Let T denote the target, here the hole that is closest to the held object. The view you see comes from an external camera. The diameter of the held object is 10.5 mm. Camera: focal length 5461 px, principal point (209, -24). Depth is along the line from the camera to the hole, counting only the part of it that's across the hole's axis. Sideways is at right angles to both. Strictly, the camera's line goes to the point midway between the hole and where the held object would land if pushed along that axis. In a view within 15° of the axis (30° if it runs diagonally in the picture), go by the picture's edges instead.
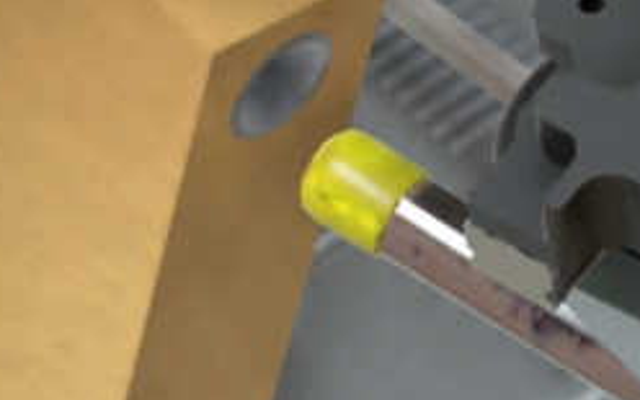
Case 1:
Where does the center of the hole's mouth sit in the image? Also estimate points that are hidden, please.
(282, 85)
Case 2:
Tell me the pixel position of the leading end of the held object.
(321, 164)
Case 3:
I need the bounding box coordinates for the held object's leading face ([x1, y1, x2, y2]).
[293, 123, 350, 205]
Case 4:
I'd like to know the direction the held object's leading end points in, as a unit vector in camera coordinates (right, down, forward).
[-0.80, -0.49, 0.35]
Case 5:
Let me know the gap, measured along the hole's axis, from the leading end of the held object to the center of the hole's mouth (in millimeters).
9
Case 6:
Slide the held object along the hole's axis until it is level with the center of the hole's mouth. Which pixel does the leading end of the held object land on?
(264, 111)
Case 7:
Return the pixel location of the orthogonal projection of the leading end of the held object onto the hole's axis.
(340, 138)
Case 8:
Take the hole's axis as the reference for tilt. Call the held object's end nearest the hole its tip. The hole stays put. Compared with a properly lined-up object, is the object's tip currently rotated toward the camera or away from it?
The tip is rotated 7° toward the camera.
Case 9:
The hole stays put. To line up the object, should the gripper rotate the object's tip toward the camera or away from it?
Rotate the tip 7° away from the camera.
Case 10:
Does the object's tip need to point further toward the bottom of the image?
No
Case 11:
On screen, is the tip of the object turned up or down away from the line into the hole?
down
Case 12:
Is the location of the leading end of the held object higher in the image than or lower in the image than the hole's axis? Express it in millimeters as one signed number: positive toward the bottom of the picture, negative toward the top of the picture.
+3
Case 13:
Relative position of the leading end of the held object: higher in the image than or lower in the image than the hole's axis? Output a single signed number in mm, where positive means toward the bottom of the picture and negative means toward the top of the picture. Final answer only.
+3
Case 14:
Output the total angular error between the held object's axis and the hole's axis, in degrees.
12
